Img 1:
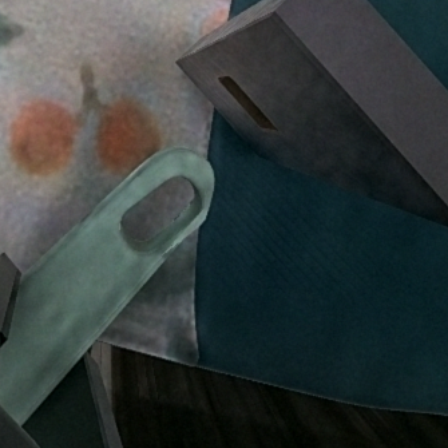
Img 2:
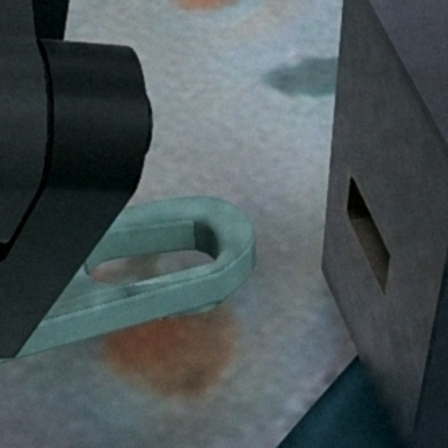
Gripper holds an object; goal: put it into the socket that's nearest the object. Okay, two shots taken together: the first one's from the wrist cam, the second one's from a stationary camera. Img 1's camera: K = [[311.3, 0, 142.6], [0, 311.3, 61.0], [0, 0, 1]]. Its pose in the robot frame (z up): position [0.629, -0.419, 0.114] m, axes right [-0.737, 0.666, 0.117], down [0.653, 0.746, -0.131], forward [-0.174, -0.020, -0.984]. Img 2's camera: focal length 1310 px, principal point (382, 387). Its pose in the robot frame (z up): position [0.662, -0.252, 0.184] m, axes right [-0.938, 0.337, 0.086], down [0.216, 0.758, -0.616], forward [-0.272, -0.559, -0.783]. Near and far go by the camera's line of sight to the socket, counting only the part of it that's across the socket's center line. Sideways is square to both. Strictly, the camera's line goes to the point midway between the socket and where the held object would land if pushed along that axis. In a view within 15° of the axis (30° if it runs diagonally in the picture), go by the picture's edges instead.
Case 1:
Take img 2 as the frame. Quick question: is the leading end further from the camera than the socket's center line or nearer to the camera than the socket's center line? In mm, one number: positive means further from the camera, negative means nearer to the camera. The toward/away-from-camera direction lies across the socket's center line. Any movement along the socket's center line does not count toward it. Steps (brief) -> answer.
Img 2: leading end at (253, 236), socket at (367, 233)
Img 1: leading end at (203, 157), socket at (245, 102)
Let g be the gap along the axis, d the offset away from img 2's camera, and s the offset downward in img 2
s ≈ -3.0 mm
In img 2 it looks 17.8 mm out along the axis: 0.96 g + 0.29 d = 17.8
In img 1 it looks 2.0 mm across the axis (down is positive): -0.87 d + 0.5 s = 2.0
Solving: g = 19.8 mm, d = -4.0 mm
=> -4.0
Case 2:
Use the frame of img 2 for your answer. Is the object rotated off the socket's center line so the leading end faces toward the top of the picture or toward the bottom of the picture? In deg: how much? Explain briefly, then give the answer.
Leading end at (253, 236)
20 mm back along its center line: (129, 263)
If it were straight, that would be at (128, 260)
The difference has a component of 3.2 px toward the bottom of the picture
At about 6.55 px/mm, that's 3.2 / 6.55 = 0.5 mm
Its back end leans asin(0.5 / 20) = 1° that way, so its leading end points toward the top of the picture
=> Up, 1°
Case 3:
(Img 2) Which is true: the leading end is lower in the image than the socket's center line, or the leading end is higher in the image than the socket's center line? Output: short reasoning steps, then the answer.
Leading end at (253, 236), socket at (367, 233)
Gap along the axis ≈ 19.7 mm
Pushed straight in, it lands at (370, 213)
Its miss has a component of 18.3 px toward the top of the picture
Scale that way ≈ 6.15 px/mm
Offset = 18.3 / 6.15 = 3.0 mm
=> Higher
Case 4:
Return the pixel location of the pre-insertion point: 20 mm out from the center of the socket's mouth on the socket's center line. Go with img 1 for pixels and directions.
(195, 153)
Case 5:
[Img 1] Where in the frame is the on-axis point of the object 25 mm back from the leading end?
(130, 230)
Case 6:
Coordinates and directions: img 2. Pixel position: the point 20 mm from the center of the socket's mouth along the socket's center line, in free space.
(250, 256)
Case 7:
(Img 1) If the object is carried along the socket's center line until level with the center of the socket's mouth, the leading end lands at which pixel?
(255, 104)
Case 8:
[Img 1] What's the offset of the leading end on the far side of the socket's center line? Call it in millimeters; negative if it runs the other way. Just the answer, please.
-4.5
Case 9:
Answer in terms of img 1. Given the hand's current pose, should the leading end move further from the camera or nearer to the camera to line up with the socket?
Further
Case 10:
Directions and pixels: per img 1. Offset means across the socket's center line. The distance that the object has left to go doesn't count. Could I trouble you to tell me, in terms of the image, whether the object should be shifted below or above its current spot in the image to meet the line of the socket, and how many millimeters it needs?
Above, 2.0 mm
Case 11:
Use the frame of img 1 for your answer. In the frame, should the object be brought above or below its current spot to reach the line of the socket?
Above
